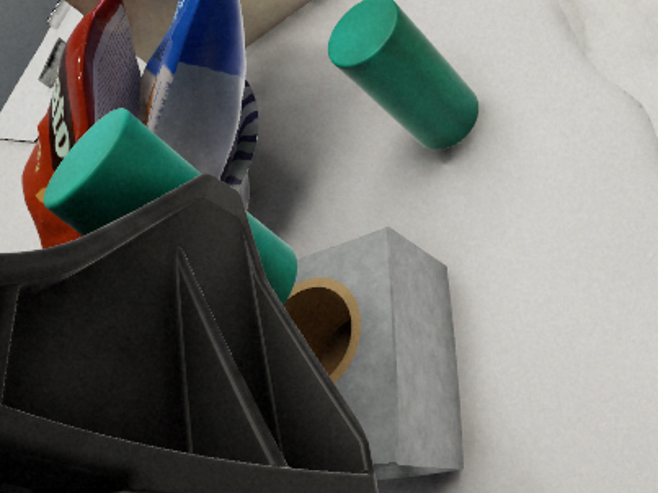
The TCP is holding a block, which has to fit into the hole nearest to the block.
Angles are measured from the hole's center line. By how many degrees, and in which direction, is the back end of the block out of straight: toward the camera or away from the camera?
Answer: 6.7°, away from the camera

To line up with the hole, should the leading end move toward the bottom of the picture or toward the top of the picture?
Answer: Down

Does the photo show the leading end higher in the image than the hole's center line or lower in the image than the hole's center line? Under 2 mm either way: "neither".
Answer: Higher
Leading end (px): (256, 289)
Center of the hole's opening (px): (305, 337)
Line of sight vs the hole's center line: 41.8°
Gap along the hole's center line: 27 mm
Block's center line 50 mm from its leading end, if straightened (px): (106, 211)
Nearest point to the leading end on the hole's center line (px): (242, 311)
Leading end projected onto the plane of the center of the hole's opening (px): (317, 317)
